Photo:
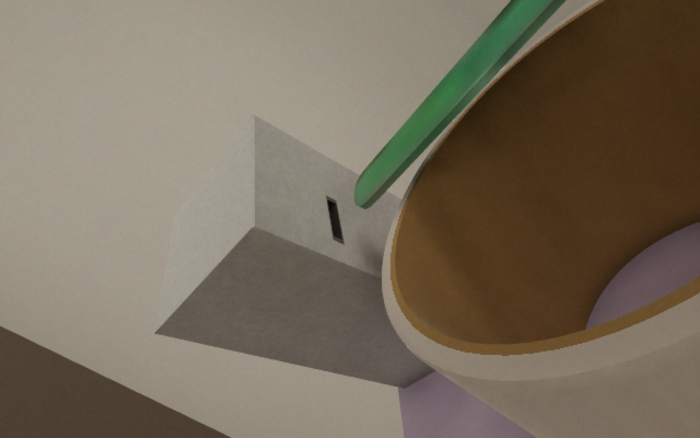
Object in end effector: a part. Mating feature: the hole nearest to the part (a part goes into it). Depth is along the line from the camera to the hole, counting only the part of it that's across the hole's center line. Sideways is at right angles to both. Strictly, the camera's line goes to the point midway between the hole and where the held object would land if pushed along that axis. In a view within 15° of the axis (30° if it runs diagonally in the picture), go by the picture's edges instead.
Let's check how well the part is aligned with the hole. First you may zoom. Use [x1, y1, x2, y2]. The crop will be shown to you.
[260, 50, 510, 300]
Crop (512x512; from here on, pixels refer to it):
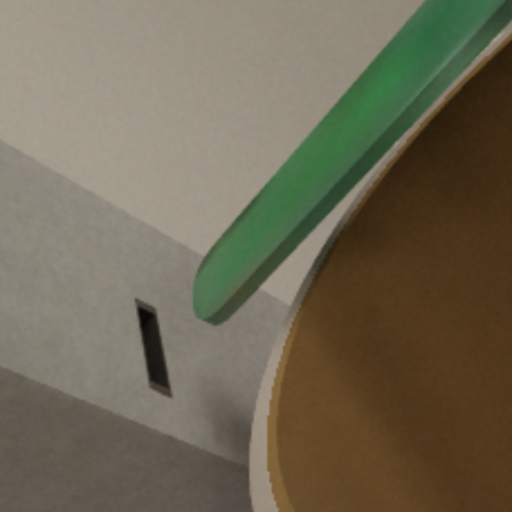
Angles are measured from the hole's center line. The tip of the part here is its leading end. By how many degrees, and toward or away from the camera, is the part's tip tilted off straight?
5 degrees, away from the camera.
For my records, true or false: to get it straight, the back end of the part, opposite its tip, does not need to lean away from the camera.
False
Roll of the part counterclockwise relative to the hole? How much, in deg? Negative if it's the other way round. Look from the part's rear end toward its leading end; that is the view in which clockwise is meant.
-7
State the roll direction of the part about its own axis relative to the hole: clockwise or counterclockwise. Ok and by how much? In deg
clockwise, 7°
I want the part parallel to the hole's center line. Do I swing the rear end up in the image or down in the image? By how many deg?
down, 4°
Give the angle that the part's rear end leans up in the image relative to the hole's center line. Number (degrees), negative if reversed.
4
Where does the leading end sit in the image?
(198, 305)
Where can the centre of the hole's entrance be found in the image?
(152, 346)
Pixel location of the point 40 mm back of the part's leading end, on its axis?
(411, 69)
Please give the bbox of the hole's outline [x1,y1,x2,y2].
[137, 305, 169, 389]
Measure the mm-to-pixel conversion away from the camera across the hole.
3.7
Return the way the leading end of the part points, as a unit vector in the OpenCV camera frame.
[-0.57, 0.61, 0.55]
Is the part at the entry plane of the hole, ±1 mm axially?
no
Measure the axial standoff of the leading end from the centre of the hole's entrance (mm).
9.2 mm
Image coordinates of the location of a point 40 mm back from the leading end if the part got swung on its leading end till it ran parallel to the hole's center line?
(433, 85)
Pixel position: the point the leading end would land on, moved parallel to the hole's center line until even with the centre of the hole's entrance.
(155, 346)
